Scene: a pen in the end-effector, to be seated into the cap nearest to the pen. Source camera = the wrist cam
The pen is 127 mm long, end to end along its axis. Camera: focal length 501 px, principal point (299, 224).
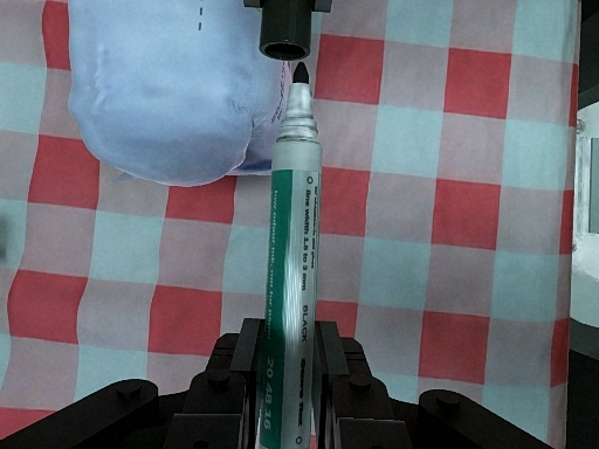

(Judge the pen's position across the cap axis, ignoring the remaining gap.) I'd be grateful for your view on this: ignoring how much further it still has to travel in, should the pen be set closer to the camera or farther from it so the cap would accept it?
closer

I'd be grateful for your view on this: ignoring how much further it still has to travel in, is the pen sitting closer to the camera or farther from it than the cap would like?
farther

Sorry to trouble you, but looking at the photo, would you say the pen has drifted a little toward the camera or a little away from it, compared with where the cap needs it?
away

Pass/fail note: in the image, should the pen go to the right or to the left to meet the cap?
To the left

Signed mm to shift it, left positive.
5.4 mm

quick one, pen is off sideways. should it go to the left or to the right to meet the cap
to the left
